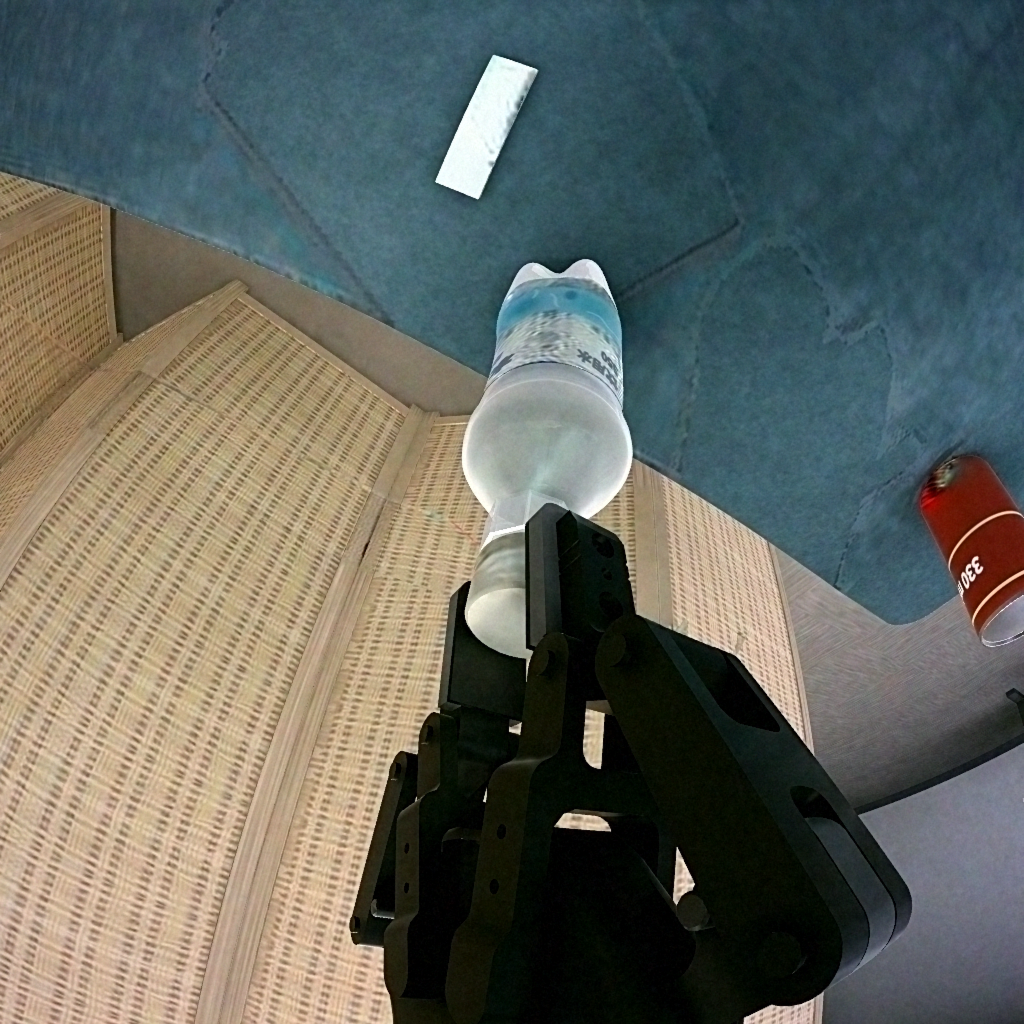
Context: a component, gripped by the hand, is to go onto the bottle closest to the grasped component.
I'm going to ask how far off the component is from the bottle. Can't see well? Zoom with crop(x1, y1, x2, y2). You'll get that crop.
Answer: crop(440, 470, 650, 680)
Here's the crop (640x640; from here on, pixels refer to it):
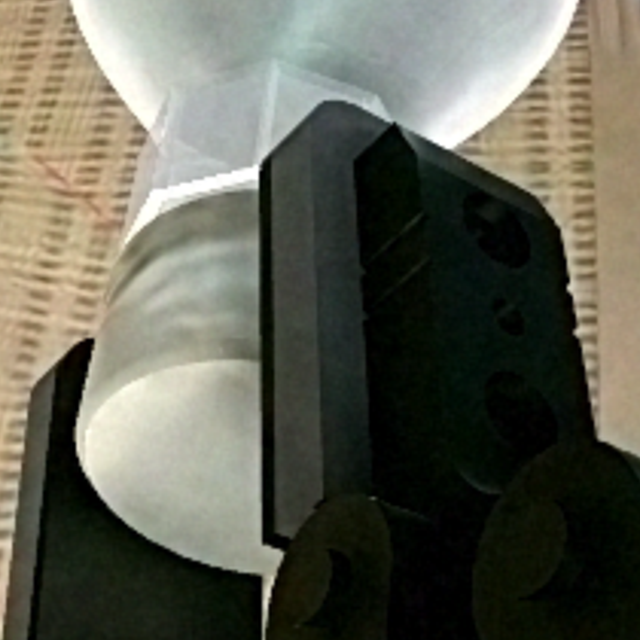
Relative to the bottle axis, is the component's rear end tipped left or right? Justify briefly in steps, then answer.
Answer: Leading end at (284, 322)
10 mm back along its center line: (270, 410)
If it were straight, that would be at (273, 416)
The difference has a component of 3.5 px left
At about 12.04 px/mm, that's 3.5 / 12.04 = 0.3 mm
Its rear end leans asin(0.3 / 10) = 2° that way, so its leading end points right
So: left
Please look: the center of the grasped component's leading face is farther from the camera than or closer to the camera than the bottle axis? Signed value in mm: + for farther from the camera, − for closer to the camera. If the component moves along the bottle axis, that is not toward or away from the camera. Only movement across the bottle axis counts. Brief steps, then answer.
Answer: Leading end at (284, 322), bottle at (262, 268)
Gap along the axis ≈ 5.1 mm
Pushed straight on, it lands at (289, 277)
Its miss has a component of 6.1 px farther from the camera
Scale that way ≈ 7.11 px/mm
Offset = 6.1 / 7.11 = 0.9 mm
So: 0.9
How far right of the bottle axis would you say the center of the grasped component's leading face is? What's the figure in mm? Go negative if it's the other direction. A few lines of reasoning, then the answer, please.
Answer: Leading end at (284, 322), bottle at (262, 268)
Gap along the axis ≈ 5.1 mm
Pushed straight on, it lands at (289, 277)
Its miss has a component of 28.1 px right
Scale that way ≈ 11.22 px/mm
Offset = 28.1 / 11.22 = 2.5 mm
So: 2.5
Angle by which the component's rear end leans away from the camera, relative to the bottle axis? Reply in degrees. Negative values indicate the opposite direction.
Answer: -4
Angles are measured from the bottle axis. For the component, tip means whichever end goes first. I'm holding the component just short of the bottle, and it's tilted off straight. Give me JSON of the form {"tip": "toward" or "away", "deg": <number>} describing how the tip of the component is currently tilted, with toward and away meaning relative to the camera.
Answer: {"tip": "away", "deg": 4}
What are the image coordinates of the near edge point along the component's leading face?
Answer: (302, 191)
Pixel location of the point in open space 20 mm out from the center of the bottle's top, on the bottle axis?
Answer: (237, 456)
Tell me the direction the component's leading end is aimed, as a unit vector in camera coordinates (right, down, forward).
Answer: [0.14, -0.65, 0.75]
